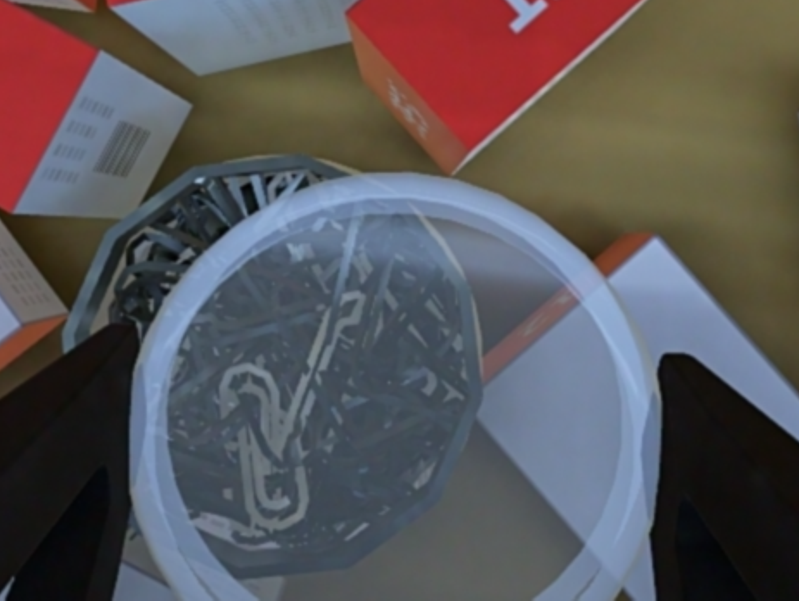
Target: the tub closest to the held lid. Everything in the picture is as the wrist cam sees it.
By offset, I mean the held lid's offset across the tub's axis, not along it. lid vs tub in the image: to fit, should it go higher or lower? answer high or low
high
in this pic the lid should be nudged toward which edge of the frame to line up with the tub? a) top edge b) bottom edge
a
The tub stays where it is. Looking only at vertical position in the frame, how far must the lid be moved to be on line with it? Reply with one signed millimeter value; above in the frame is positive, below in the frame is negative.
+5.7 mm
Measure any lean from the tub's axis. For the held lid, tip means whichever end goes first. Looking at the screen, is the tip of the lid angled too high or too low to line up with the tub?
Too high
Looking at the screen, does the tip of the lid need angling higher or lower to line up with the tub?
Lower
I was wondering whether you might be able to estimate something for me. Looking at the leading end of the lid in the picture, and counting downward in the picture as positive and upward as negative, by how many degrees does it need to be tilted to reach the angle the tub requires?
+7.0°
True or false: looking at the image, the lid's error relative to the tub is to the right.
True
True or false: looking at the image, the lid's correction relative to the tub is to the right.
False
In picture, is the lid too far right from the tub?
Yes
